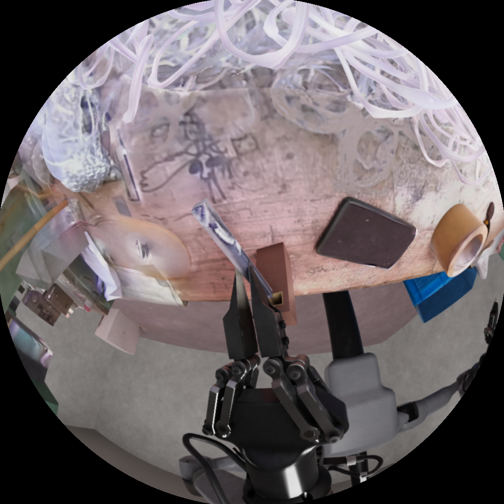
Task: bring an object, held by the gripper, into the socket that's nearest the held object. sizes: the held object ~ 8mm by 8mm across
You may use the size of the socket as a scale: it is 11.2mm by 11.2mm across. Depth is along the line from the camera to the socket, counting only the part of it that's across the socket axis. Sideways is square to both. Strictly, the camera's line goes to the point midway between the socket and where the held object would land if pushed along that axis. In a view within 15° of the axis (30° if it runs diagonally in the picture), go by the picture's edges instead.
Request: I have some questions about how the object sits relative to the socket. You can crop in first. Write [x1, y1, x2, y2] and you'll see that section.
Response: [200, 260, 300, 360]
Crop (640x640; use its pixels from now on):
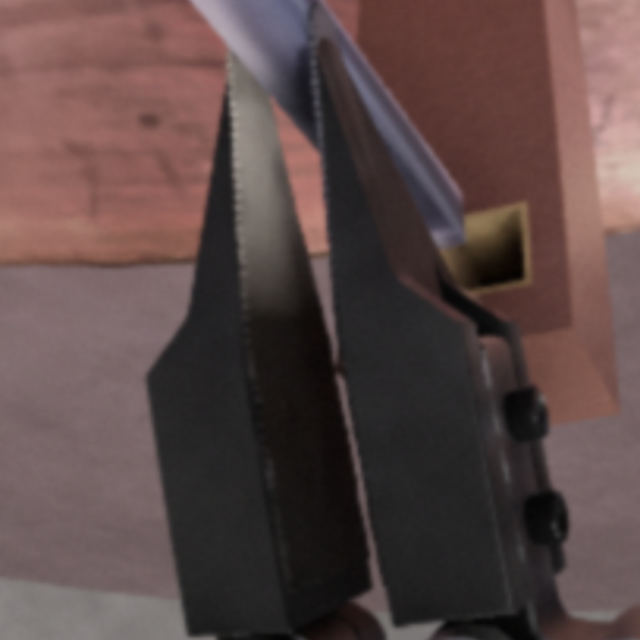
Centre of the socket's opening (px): (482, 251)
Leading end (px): (436, 225)
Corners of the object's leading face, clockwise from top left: (407, 208), (461, 193), (466, 243), (410, 258)
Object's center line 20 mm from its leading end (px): (374, 147)
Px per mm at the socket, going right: 7.5
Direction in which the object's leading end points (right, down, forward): [0.44, 0.64, 0.63]
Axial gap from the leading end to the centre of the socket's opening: 4.4 mm
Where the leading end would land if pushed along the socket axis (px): (447, 242)
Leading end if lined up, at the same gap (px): (472, 234)
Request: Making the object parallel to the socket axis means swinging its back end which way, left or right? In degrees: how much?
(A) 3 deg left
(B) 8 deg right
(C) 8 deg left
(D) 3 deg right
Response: D
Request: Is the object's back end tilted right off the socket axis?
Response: No
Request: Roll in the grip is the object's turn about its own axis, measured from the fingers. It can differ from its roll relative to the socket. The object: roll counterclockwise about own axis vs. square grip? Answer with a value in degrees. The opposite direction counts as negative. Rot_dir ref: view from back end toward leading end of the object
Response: 1
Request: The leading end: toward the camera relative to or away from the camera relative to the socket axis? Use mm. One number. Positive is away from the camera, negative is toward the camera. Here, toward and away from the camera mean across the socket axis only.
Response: 4.6
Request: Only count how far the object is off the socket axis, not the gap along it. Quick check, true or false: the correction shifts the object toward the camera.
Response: True
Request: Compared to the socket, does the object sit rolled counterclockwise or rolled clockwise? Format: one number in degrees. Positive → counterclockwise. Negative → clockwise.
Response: 3
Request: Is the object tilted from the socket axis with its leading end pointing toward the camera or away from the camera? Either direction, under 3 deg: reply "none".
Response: none
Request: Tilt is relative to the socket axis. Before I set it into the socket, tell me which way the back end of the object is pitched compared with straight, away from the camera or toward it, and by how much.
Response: Toward the camera by 2°
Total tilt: 3 deg
